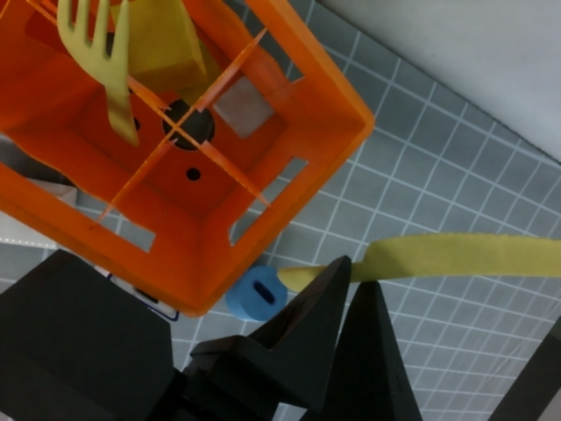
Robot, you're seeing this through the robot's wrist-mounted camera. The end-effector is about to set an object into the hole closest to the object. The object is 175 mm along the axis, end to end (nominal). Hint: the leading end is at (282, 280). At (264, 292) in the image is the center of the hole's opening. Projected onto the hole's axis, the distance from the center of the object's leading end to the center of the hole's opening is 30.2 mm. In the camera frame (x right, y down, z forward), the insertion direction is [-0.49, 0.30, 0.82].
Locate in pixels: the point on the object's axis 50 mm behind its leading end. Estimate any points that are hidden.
(318, 276)
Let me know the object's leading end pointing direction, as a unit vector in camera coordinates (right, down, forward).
[-0.44, 0.28, 0.86]
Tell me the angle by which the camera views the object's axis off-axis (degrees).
26.6°
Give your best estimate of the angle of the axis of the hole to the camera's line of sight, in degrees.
26.3°
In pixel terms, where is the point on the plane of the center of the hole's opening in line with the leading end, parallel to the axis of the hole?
(265, 284)
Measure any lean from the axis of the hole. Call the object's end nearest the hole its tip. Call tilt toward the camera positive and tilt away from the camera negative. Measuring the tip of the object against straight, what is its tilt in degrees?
-3.6°
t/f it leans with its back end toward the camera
true
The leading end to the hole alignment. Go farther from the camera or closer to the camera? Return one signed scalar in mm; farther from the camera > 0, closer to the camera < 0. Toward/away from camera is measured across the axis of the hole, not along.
-2.2
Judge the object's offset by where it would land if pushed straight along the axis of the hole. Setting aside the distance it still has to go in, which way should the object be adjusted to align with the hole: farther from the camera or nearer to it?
Nearer
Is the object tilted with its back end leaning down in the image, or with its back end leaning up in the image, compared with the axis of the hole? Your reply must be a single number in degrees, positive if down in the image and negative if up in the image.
1.5
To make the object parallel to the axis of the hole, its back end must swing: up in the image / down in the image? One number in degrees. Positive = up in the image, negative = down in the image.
1.5
